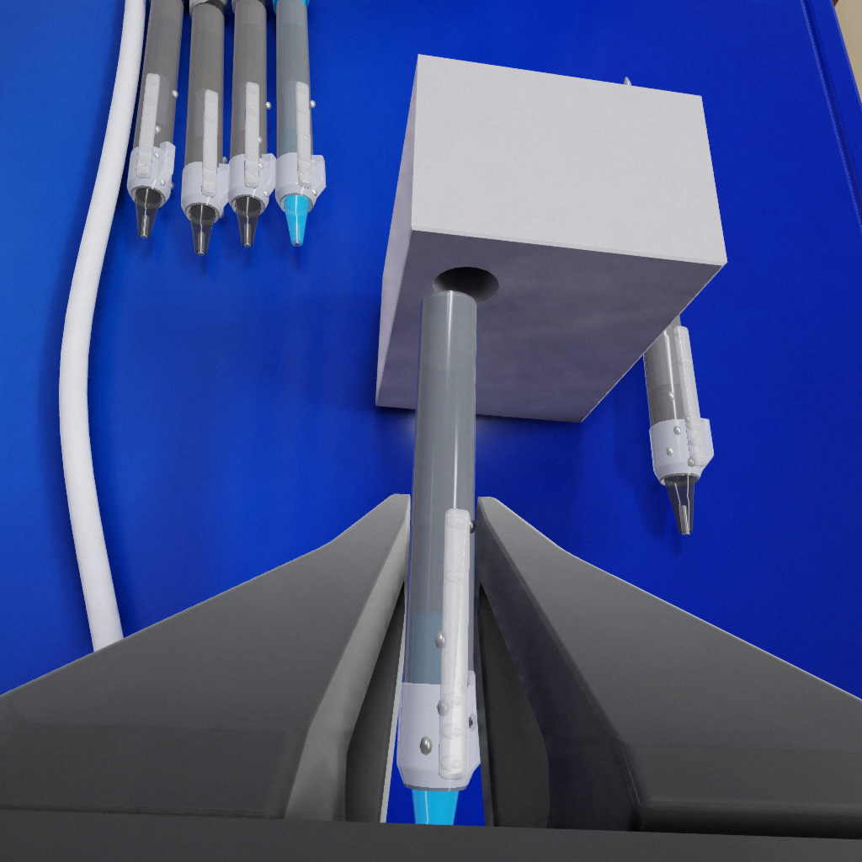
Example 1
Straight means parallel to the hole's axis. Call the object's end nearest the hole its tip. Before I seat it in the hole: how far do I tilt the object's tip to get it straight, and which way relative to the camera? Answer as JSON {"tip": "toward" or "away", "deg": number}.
{"tip": "away", "deg": 4}

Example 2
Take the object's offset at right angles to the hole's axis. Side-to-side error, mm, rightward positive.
-3.1 mm
